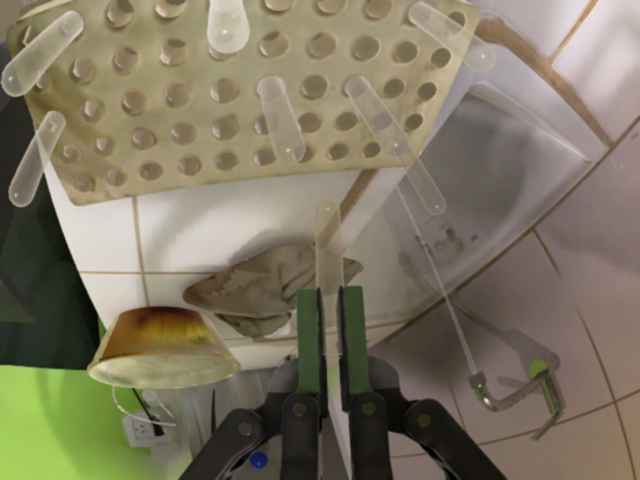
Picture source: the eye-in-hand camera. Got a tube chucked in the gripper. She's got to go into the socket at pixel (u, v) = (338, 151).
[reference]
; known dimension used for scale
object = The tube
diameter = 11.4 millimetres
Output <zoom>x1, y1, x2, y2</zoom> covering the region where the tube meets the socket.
<zoom>230, 120, 410, 300</zoom>
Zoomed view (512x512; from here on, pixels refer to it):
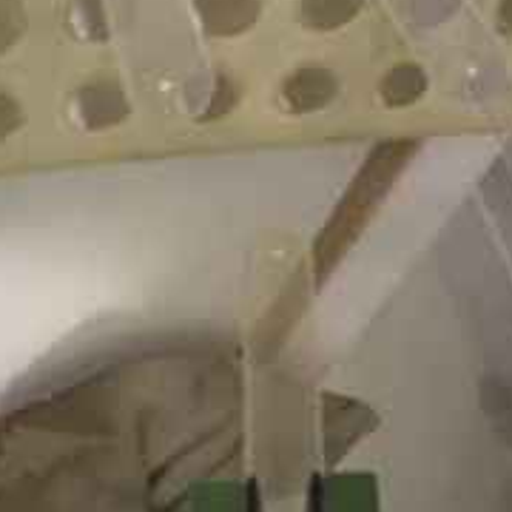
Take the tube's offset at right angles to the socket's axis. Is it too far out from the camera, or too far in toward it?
Too far in toward the camera, 11 mm.
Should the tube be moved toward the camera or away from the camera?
away from the camera
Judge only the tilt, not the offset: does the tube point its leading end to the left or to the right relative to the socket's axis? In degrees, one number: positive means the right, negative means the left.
13.7
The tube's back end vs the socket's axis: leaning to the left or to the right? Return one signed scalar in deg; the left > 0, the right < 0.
13.7
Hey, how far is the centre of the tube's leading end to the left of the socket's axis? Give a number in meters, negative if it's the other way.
0.015
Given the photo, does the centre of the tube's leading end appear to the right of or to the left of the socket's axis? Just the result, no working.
Left
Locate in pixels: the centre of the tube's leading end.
(276, 232)
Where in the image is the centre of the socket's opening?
(308, 90)
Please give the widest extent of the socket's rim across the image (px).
60
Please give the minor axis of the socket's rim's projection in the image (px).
43
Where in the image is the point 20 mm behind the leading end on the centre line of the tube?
(280, 334)
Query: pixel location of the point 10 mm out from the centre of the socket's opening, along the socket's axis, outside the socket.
(323, 123)
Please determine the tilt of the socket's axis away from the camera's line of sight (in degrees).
44.9
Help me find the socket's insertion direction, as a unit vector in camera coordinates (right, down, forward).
[-0.25, -0.81, 0.52]
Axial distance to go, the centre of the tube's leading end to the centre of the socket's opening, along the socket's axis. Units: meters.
0.039 m
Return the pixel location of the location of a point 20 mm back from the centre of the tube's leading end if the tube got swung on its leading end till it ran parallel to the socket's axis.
(311, 329)
